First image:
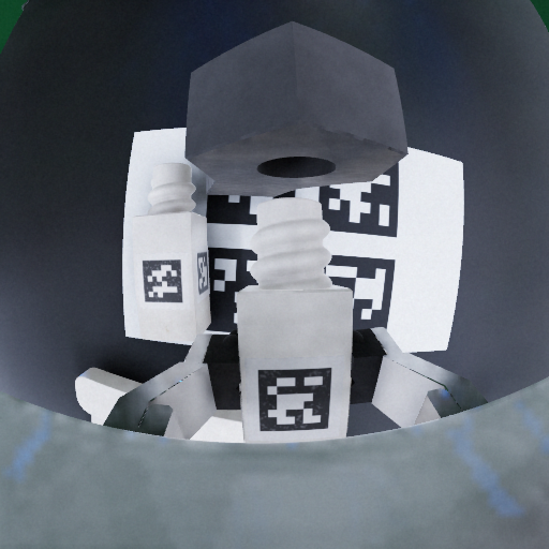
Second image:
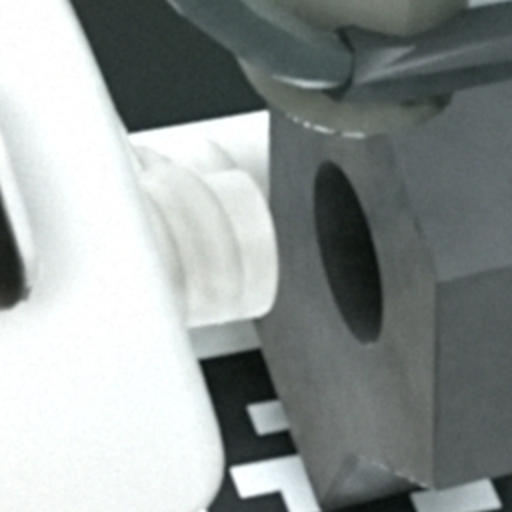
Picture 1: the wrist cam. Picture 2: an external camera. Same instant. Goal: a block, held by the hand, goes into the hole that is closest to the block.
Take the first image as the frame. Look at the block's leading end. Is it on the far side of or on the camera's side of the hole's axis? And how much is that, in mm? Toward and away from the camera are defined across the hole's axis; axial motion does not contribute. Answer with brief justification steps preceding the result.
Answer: The first image: leading end at [289, 205], hole at [296, 168]
The second image: leading end at [251, 242], hole at [347, 253]
Let g be the gap along the axis, d the offset away from the first image's camera, and s the offset to the right in the first image
s ≈ -2.7 mm
In the first image it looks 11.4 mm out along the axis: 0.96 g + 0.27 d = 11.4
In the second image it looks -4.5 mm across the axis (down is positive): 0.77 d + 0.64 s = -4.5
Solving: g = 12.9 mm, d = -3.6 mm
So: Camera's side, 3.6 mm
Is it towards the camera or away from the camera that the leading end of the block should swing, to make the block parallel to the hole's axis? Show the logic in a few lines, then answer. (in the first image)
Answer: Leading end at [289, 205]
50 mm back along its center line: [292, 364]
If it were straight, that would be at [291, 358]
The difference has a component of 6.9 px towards the camera
At about 1.29 px/mm, that's 6.9 / 1.29 = 5.3 mm
Its rear end leans asin(5.3 / 50) = 6° that way, so its leading end points away from the camera
So: Towards
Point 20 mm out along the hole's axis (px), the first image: [298, 228]
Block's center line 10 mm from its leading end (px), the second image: [182, 253]
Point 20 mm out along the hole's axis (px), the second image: [209, 286]
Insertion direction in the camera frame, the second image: [0.92, -0.22, 0.33]
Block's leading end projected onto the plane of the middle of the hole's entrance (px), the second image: [340, 220]
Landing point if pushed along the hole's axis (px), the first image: [288, 165]
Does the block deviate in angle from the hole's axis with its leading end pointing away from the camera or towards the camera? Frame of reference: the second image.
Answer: Away
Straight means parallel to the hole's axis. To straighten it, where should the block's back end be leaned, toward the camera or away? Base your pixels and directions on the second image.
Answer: It should be leaned away from the camera.
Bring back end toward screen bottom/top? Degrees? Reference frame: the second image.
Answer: Toward screen bottom, 4°
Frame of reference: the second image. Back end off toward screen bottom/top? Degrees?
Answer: Toward screen top, 4°
